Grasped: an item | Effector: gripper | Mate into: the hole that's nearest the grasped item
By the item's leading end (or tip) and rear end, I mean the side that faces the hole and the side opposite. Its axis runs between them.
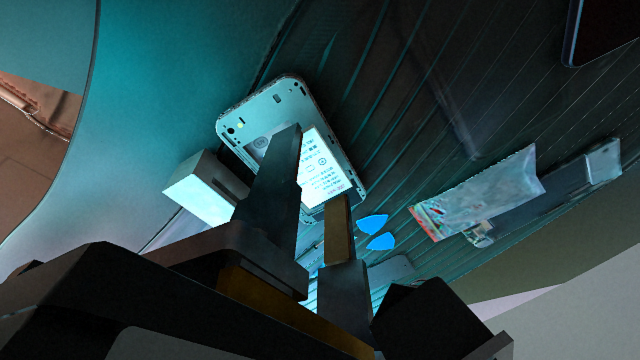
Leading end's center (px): (289, 185)
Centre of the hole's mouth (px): (241, 203)
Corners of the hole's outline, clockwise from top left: (213, 176), (265, 221), (264, 226), (211, 182)
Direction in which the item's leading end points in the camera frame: [-0.86, 0.47, 0.21]
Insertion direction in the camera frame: [-0.87, 0.45, 0.21]
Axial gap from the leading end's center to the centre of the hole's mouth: 39.2 mm
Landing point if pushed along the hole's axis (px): (239, 211)
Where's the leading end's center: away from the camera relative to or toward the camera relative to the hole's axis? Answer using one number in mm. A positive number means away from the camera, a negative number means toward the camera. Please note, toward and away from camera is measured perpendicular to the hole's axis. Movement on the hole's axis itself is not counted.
-6.4
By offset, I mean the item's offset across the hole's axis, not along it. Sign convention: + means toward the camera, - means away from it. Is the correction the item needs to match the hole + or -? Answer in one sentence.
The correction is -.
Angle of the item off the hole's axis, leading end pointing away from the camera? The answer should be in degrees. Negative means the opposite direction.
-0.5
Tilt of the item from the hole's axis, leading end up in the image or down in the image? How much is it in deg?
Down, 1.5 degrees
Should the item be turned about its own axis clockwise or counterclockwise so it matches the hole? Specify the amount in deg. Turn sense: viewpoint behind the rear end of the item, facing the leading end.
Counterclockwise, 0.8 degrees
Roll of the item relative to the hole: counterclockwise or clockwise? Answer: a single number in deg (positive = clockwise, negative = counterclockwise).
0.8
